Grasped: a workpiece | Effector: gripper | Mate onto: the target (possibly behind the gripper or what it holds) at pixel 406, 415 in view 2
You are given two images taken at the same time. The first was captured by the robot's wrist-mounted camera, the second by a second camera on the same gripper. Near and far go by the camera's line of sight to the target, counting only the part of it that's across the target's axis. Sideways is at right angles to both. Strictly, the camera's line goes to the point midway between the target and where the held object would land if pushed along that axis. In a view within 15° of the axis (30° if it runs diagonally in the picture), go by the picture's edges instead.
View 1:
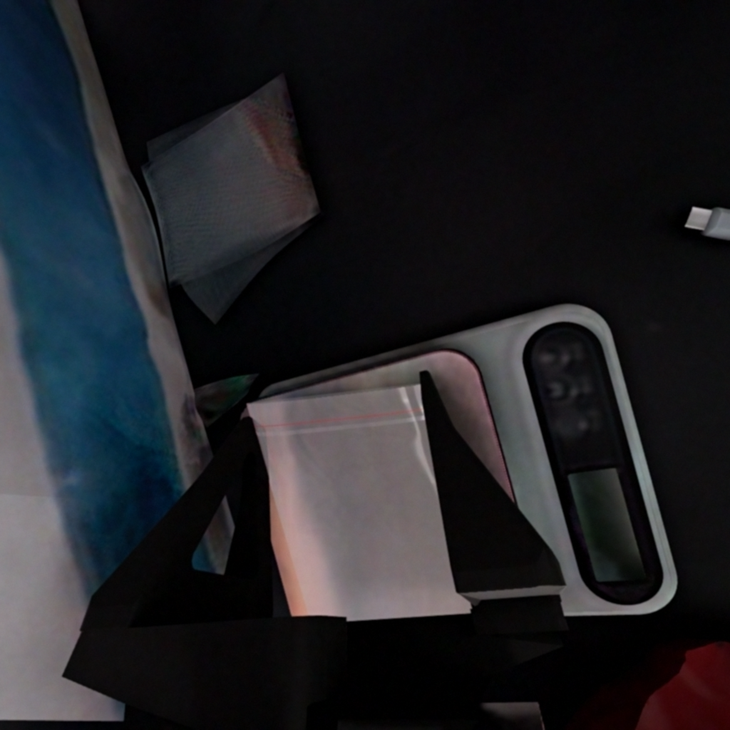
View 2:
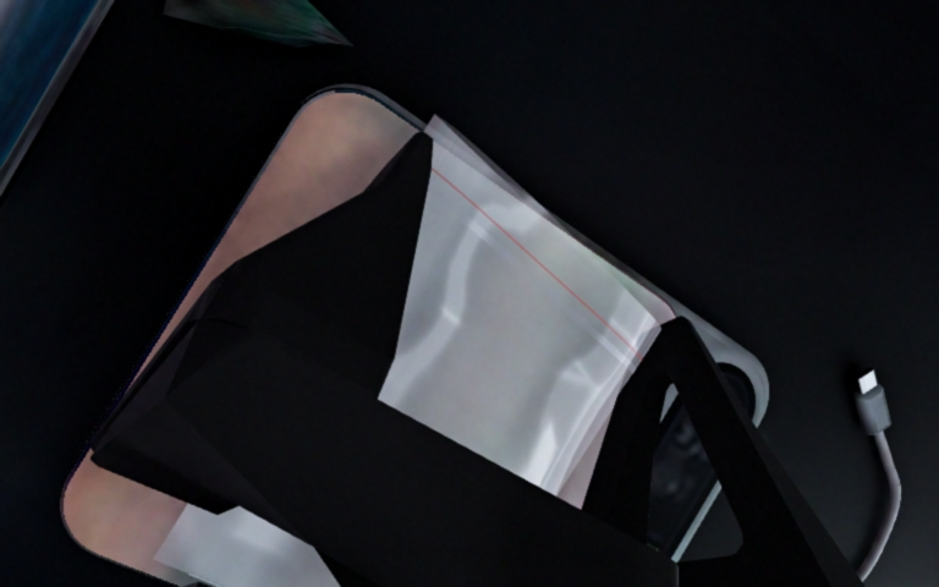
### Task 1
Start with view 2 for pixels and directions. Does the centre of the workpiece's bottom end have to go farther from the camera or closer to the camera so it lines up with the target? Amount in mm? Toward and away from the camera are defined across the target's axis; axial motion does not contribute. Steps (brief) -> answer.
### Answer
View 2: leading end at (436, 422), target at (406, 415)
View 1: leading end at (364, 514), target at (373, 508)
Let g be the gap along the axis, d the offset away from view 2's camera, and s the offset to the right in view 2
s ≈ 5.2 mm
In view 2 it looks 4.9 mm out along the axis: 0.35 g + 0.93 d - 0.04 s = 4.9
In view 1 it looks 4.0 mm out along the axis: 0.52 g - 0.25 d - 0.82 s = 4.0
Solving: g = 15.7 mm, d = -0.4 mm
Answer: farther, 0.4 mm
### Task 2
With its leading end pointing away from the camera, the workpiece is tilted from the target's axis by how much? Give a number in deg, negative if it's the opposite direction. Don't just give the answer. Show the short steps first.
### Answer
If it were straight, the workpiece would be seen about 23° from end-on
It's seen about 27° from end-on
Its back end leans 27 - 23 = 4° farther from the camera, so its leading end points closer to the camera
Answer: -4
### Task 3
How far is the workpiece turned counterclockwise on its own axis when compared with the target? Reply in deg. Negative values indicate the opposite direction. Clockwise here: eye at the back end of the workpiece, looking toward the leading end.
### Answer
-1
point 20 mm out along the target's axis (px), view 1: (359, 531)
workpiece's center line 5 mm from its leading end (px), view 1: (361, 520)
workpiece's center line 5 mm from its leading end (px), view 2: (441, 430)
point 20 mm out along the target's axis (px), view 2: (421, 442)
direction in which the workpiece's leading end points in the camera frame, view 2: [-0.30, -0.20, 0.93]
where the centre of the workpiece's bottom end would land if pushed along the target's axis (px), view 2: (423, 402)
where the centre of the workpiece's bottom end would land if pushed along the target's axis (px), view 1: (375, 498)
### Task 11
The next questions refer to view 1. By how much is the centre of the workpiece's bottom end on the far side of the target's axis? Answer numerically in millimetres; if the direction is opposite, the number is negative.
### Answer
-4.9
